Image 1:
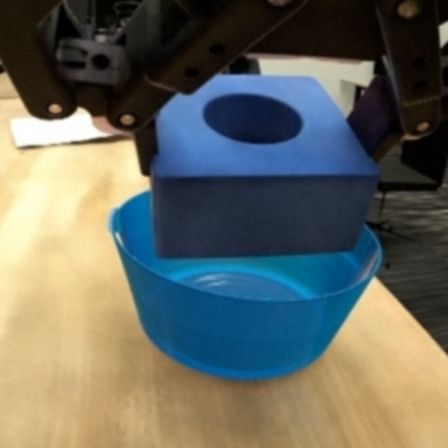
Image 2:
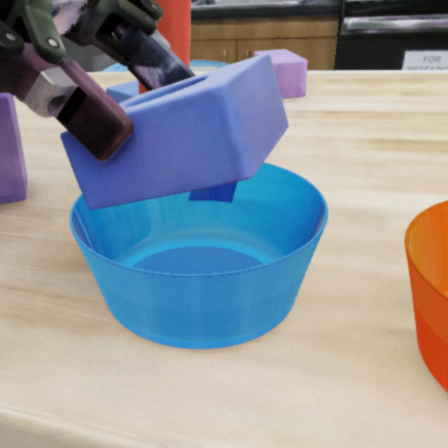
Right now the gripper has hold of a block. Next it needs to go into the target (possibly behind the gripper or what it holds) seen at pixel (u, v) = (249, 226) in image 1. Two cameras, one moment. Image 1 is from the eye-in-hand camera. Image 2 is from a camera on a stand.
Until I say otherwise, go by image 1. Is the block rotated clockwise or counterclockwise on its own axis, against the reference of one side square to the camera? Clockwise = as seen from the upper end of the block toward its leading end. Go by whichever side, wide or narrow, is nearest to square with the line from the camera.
Counterclockwise
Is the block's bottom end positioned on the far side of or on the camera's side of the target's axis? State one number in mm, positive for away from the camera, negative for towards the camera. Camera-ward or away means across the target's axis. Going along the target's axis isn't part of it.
-2.9
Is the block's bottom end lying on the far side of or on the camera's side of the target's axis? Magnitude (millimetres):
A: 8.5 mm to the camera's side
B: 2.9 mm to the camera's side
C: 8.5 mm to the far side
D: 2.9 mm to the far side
B
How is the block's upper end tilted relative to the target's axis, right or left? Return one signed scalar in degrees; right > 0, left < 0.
2
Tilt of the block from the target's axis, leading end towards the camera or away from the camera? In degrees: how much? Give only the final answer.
Away, 18°
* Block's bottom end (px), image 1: [242, 192]
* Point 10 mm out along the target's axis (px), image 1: [251, 205]
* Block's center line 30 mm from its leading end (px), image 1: [249, 130]
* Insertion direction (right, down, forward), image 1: [-0.02, 0.92, 0.38]
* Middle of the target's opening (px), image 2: [194, 204]
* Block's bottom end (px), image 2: [193, 168]
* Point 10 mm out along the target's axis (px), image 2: [194, 185]
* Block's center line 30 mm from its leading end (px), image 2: [173, 106]
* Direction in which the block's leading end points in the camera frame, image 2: [0.34, 0.90, 0.28]
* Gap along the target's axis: 16.3 mm
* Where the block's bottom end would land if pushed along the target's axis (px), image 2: [194, 199]
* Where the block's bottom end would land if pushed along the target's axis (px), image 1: [238, 227]
